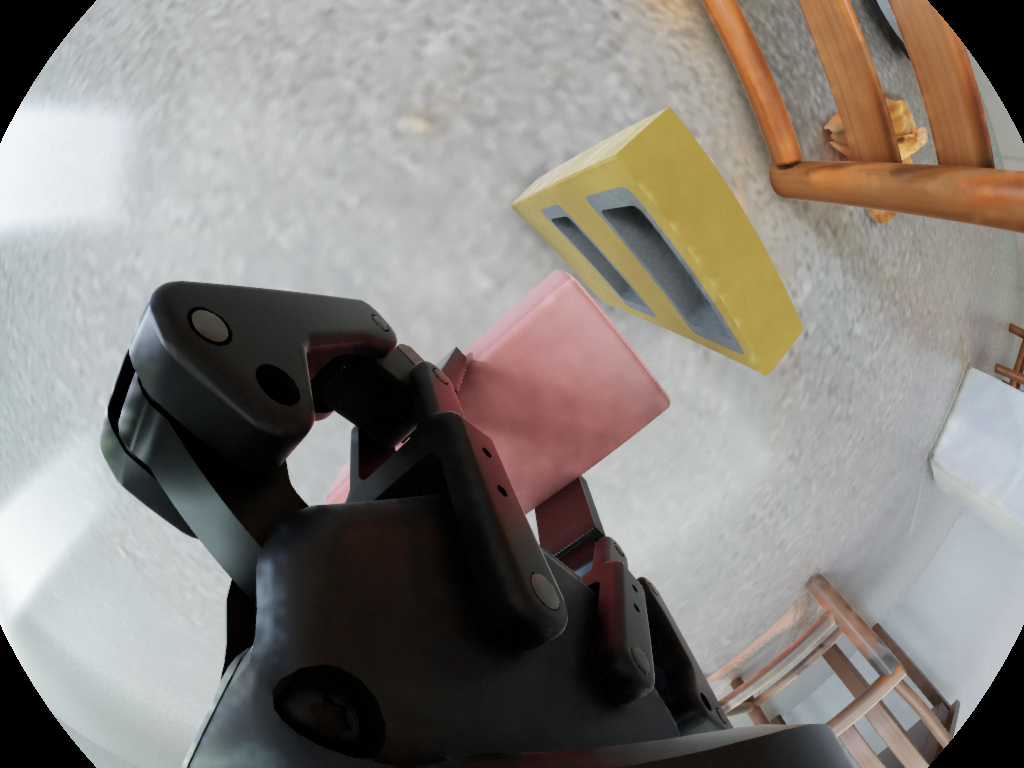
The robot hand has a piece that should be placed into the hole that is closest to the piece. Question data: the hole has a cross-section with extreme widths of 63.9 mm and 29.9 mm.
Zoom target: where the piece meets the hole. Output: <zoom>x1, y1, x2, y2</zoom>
<zoom>400, 150, 790, 540</zoom>
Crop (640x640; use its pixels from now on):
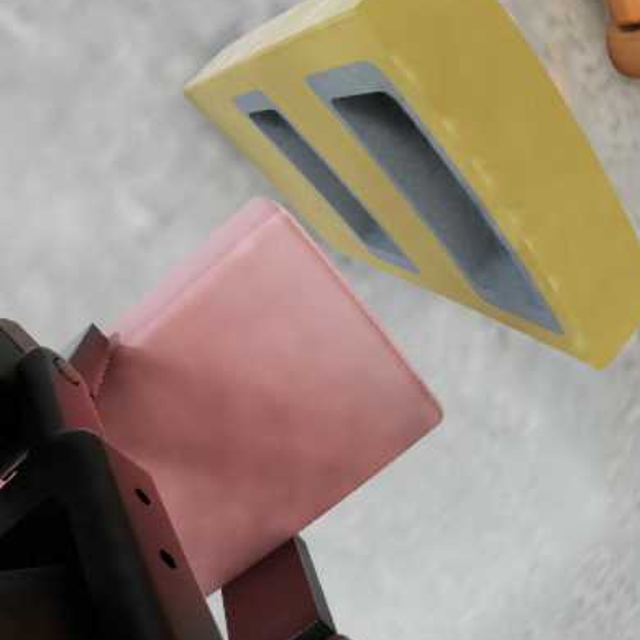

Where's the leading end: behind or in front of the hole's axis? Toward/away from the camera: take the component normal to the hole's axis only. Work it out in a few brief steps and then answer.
Leading end at (359, 301), hole at (441, 203)
Gap along the axis ≈ 30.6 mm
Pushed straight in, it lands at (450, 203)
Its miss has a component of 6.2 px toward the viewer
Scale that way ≈ 1.49 px/mm
Offset = 6.2 / 1.49 = 4.2 mm
Answer: in front

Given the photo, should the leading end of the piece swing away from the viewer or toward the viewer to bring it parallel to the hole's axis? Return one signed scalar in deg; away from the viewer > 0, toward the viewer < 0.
5

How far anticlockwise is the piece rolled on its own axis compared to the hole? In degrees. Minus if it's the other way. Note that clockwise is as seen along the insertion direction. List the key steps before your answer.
Across its leading end, its midline runs from (272, 196) to (430, 394)
Matched to the hole, that would run from (274, 197) to (426, 390)
So it's rolled about 4° anticlockwise
Answer: 4

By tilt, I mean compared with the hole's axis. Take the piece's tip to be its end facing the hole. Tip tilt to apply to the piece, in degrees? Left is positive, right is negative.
+6°

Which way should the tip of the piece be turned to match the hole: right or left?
Left
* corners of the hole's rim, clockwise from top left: (326, 99), (388, 90), (547, 314), (475, 285)
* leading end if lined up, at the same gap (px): (352, 298)
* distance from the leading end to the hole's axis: 4.4 mm
